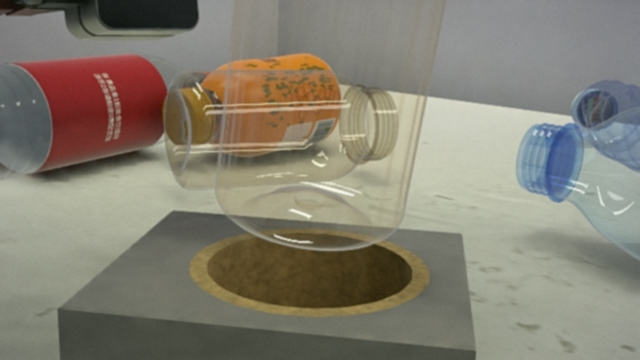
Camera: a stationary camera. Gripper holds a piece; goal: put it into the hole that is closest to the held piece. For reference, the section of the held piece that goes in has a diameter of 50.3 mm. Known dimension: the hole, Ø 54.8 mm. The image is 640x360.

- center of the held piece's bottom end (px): [307, 217]
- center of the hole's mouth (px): [310, 265]
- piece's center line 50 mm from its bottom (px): [334, 32]
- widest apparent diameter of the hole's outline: 205 px
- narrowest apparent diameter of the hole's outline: 75 px
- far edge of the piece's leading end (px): [309, 188]
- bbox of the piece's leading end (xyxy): [224, 186, 388, 256]
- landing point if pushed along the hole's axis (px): [305, 263]
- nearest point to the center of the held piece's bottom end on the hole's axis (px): [311, 220]

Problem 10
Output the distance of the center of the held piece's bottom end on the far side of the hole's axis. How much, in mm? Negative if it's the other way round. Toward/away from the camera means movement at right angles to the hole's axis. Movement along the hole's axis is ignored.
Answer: 2.0

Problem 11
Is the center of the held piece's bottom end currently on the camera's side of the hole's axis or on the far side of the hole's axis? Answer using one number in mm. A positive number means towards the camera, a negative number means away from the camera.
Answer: -2.0

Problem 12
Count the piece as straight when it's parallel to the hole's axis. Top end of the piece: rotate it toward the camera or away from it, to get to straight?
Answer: Away

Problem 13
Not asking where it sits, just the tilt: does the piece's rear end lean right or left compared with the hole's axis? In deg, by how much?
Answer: right, 6°

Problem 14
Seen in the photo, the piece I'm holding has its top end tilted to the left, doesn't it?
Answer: No

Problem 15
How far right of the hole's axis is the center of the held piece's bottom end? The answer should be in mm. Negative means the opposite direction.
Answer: -1.2

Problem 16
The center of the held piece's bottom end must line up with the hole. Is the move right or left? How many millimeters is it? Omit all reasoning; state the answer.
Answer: right, 1.2 mm
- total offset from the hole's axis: 2.4 mm
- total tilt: 9°
